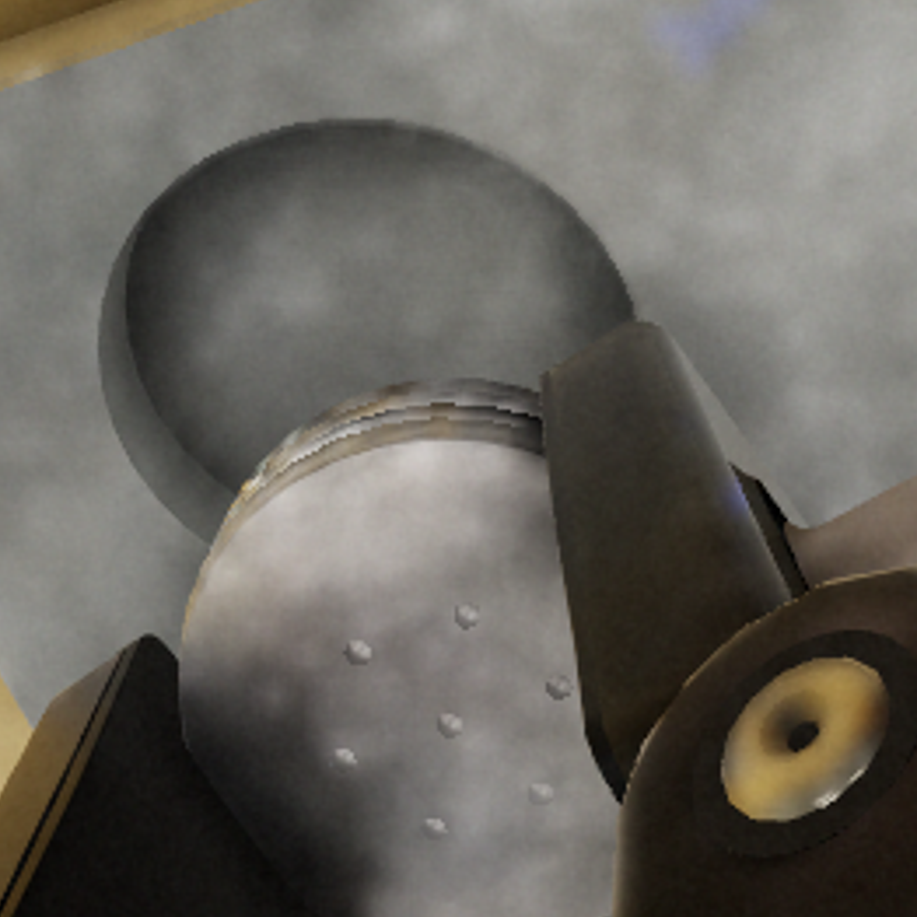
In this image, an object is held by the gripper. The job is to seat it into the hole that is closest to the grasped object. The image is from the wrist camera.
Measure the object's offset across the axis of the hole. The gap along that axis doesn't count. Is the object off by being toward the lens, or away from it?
Away from the lens, 8.6 mm.

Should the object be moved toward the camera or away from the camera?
toward the camera

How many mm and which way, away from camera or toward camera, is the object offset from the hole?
8.6 mm away from the camera.

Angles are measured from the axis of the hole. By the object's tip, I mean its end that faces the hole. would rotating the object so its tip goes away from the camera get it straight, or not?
no

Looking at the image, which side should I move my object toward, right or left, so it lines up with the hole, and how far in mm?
Left, 7.8 mm
